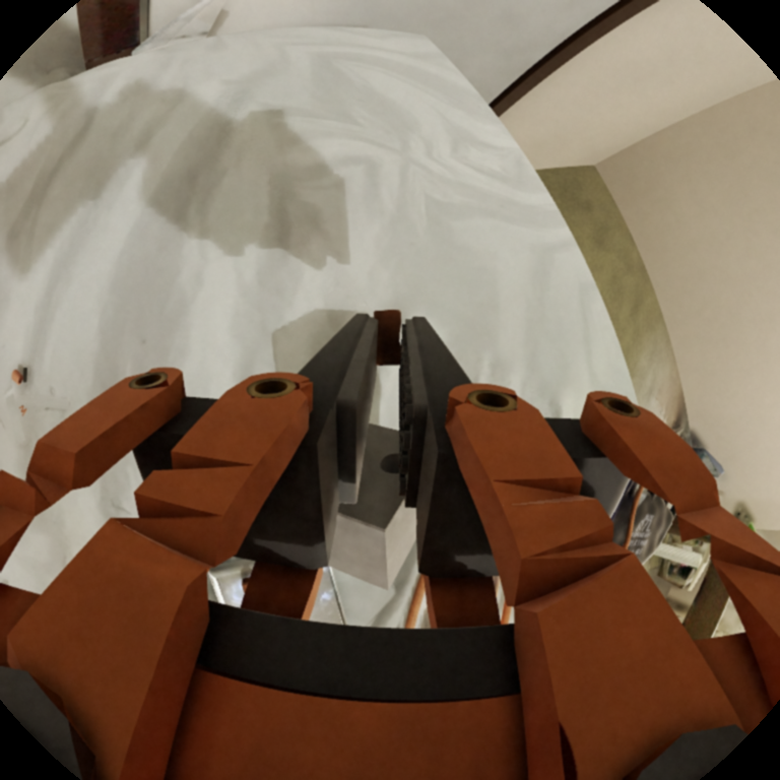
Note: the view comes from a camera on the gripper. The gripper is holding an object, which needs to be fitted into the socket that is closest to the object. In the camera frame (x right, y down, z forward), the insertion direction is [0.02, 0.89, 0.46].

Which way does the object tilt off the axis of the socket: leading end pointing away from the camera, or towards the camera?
towards
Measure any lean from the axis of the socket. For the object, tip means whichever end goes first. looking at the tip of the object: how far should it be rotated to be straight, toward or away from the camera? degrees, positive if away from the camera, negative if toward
+15°
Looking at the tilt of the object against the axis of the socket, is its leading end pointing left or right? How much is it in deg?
0°
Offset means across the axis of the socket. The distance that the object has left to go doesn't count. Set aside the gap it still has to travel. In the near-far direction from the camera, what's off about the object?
It's too far from the camera.
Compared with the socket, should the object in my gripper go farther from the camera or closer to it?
It should go closer to the camera.
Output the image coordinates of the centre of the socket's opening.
[396, 463]
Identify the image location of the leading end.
[389, 365]
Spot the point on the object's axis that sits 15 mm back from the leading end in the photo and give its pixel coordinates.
[387, 318]
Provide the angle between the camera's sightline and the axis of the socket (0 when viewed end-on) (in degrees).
50°
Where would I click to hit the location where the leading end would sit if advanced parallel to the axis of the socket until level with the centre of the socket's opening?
[391, 447]
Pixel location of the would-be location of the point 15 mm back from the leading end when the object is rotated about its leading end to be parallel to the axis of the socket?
[388, 320]
